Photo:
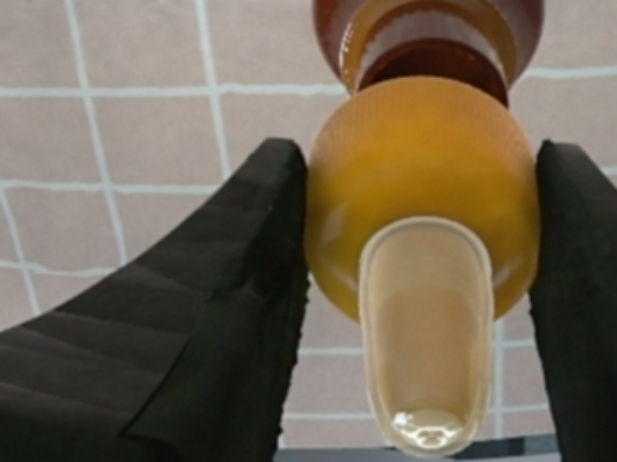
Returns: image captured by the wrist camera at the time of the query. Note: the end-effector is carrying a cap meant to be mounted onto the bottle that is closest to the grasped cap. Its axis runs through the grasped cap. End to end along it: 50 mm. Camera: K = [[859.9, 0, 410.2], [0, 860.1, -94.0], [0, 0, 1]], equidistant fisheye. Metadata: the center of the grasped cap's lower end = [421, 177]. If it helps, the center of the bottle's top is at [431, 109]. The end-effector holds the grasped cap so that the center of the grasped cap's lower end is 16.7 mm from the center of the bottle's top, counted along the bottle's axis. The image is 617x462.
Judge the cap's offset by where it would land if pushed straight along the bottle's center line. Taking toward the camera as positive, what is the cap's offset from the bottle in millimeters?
-3 mm
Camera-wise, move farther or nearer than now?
Nearer
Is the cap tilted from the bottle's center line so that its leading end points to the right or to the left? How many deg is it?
0°
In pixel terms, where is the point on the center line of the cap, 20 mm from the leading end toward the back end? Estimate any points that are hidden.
[421, 258]
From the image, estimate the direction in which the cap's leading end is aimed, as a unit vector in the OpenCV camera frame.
[0.01, -0.21, 0.98]
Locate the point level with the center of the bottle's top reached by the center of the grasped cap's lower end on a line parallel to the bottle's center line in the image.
[420, 124]
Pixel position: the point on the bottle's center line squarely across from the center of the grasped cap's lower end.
[433, 161]
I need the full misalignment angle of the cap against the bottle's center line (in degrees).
1
